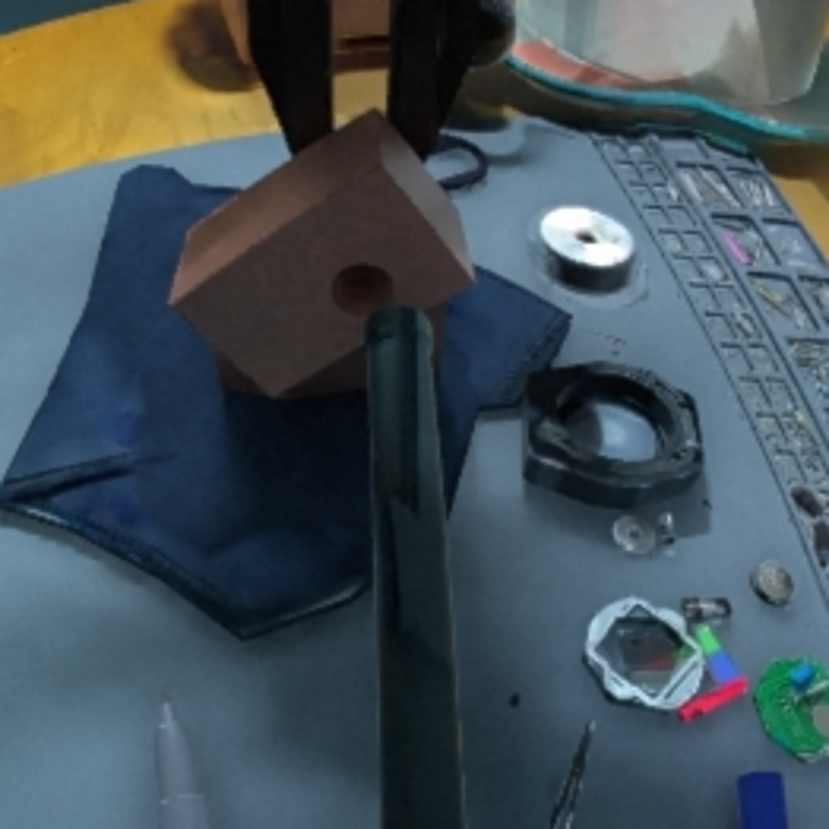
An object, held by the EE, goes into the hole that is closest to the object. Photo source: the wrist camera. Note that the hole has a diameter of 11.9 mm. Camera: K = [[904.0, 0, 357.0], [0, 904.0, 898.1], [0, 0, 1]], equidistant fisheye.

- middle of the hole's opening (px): (363, 290)
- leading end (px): (396, 325)
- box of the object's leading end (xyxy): [362, 300, 430, 349]
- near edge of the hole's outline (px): (360, 263)
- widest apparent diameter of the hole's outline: 67 px
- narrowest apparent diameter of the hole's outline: 53 px
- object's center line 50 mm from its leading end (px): (411, 563)
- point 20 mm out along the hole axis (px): (365, 347)
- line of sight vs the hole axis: 30°
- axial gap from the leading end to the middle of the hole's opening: 18.4 mm
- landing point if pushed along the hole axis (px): (392, 274)
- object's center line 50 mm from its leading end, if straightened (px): (413, 530)
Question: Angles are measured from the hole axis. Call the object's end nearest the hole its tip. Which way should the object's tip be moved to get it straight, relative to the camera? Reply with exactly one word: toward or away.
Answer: away
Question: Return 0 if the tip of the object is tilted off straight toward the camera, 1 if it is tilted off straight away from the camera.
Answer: 0
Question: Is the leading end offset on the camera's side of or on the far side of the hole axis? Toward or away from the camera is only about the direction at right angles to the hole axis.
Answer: camera's side
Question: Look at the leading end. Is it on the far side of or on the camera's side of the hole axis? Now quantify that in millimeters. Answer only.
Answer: camera's side, 3.2 mm
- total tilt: 8°
